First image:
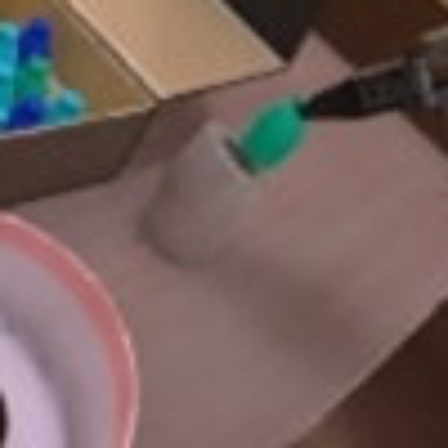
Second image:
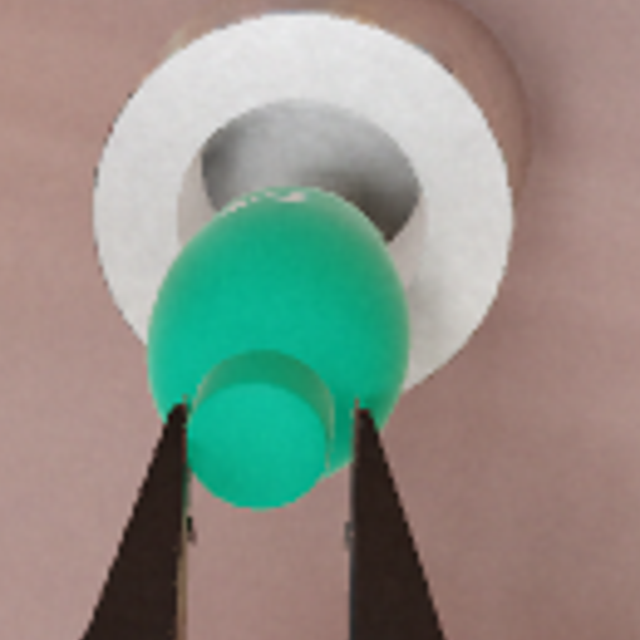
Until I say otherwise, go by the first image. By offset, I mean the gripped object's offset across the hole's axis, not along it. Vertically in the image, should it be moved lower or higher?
Higher

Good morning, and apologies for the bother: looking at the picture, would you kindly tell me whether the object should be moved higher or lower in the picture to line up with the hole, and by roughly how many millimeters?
Higher, by 4.8 mm

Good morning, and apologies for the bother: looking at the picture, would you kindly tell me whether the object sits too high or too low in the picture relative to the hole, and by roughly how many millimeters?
Too low, by 4.8 mm

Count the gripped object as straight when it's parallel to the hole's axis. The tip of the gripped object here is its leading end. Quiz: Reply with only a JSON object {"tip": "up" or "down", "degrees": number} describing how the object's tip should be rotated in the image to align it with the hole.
{"tip": "down", "degrees": 2}

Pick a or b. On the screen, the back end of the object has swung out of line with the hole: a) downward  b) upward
a

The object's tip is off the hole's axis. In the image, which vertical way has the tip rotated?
Up
